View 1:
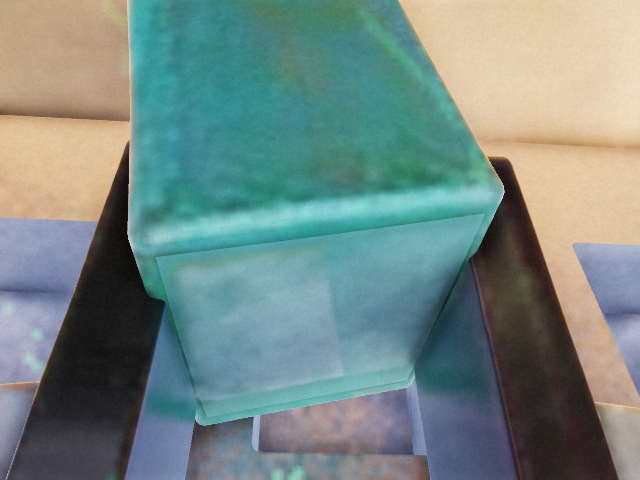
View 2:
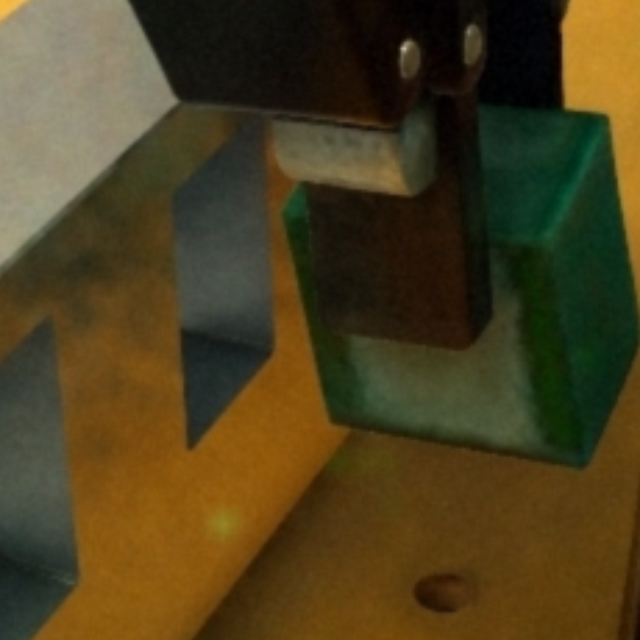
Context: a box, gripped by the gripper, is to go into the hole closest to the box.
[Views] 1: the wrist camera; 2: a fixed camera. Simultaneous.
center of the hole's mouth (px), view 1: (347, 325)
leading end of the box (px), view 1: (280, 276)
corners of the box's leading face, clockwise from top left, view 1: (178, 188), (339, 170), (412, 390), (196, 432)
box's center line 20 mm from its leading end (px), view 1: (280, 181)
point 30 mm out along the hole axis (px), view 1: (373, 190)
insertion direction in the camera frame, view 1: [-0.07, 0.67, 0.74]
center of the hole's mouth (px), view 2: (226, 278)
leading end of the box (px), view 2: (335, 258)
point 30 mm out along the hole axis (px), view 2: (425, 323)
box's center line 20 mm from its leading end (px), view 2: (469, 277)
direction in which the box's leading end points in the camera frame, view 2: [-0.86, -0.10, 0.51]
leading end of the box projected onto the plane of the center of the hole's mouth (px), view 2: (260, 242)
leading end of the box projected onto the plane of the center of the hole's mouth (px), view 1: (279, 321)
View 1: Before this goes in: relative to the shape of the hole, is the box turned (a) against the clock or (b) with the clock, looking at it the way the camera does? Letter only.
a
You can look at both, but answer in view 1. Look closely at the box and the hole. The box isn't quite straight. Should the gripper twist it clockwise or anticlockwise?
clockwise
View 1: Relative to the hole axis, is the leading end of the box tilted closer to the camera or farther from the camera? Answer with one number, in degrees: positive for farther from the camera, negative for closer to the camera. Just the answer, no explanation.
4
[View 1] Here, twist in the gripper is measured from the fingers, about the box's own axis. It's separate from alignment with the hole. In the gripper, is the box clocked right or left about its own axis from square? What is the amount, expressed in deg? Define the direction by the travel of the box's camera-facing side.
12° right
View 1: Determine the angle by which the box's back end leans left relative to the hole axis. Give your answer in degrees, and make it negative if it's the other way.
0
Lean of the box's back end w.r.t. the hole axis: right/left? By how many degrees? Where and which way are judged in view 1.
0°
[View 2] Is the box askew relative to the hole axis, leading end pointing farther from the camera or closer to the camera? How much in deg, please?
2° farther
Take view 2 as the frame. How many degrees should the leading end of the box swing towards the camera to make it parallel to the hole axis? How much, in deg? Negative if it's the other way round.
2
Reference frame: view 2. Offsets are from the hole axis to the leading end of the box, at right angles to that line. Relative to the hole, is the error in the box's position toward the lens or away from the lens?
Away from the lens
